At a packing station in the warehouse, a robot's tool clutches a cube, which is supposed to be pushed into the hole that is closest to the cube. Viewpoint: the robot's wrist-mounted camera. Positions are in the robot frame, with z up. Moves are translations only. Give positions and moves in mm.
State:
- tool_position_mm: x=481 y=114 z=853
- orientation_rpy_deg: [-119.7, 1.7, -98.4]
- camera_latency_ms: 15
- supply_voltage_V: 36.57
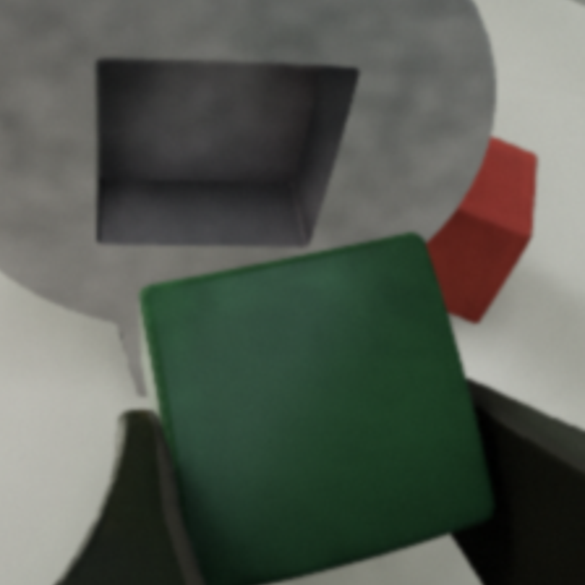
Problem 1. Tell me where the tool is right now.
x=481 y=114 z=853
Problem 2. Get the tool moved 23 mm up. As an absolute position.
x=481 y=114 z=876
